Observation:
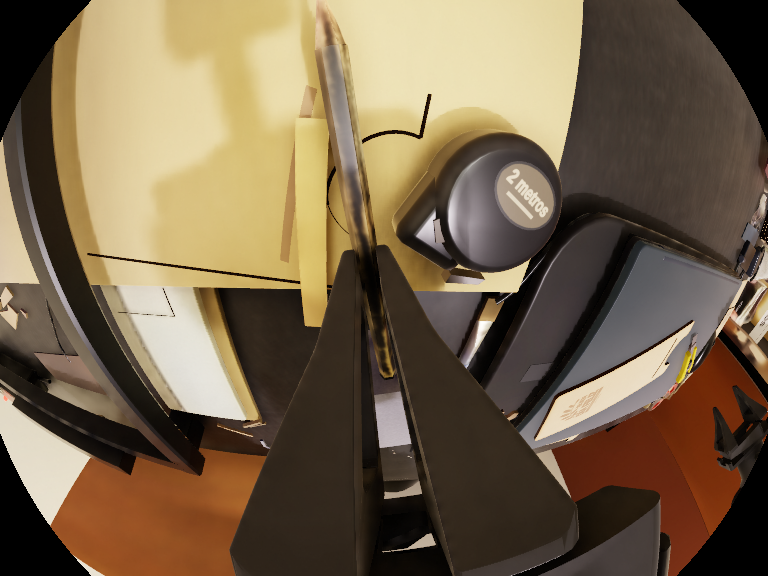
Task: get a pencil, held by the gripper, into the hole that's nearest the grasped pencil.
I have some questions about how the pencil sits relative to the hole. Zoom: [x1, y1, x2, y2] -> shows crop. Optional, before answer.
[340, 320, 440, 420]
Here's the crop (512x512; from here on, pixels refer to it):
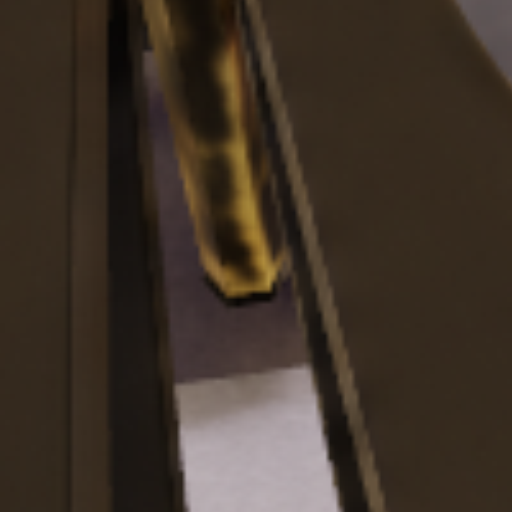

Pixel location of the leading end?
(244, 263)

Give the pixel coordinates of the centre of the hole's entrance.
(246, 273)

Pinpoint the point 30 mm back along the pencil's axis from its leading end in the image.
(204, 52)

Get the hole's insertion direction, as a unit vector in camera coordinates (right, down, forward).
[0.12, 0.81, 0.57]

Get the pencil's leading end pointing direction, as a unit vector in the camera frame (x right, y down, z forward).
[0.11, 0.74, 0.67]

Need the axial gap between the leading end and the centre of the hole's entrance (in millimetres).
3.6 mm

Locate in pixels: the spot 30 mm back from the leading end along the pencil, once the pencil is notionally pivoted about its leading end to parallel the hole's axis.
(197, 17)

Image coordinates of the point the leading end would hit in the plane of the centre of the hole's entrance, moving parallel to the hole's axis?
(249, 287)

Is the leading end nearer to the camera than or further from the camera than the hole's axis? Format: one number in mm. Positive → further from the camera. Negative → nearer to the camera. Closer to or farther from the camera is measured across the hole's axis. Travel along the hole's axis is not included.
-1.6

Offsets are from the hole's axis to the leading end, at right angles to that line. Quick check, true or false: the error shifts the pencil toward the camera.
True

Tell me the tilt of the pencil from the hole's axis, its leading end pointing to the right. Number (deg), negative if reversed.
0

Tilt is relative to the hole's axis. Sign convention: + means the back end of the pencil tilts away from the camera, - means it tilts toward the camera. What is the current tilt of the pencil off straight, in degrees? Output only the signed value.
-7

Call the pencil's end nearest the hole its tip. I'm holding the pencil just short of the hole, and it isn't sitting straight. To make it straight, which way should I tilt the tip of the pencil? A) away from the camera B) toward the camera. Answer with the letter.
B
